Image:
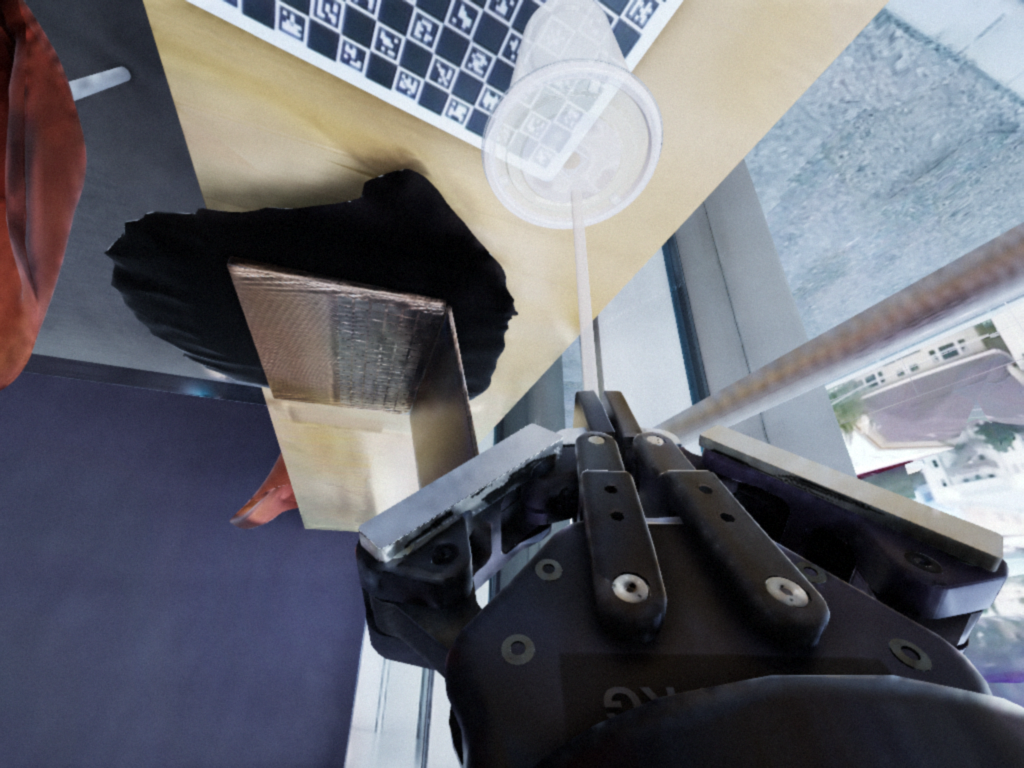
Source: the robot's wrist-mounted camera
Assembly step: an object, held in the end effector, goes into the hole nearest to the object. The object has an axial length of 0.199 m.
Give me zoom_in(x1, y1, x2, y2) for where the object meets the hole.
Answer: zoom_in(520, 140, 630, 250)
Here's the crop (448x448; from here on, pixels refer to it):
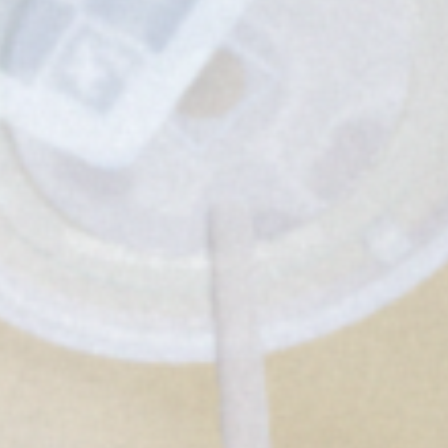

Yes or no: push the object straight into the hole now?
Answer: No. Shift the object 0.29 cm to the left and 0.22 cm nearer to the camera. Then guide it straight in.
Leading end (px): (228, 214)
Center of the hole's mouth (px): (197, 94)
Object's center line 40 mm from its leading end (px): (244, 430)
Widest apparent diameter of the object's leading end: 46 px
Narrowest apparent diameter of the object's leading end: 37 px
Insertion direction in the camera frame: [0.01, -0.89, 0.46]
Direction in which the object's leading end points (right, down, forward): [0.02, -0.88, 0.47]
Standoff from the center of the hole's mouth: 2.26 cm
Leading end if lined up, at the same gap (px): (205, 204)
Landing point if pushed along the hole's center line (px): (218, 104)
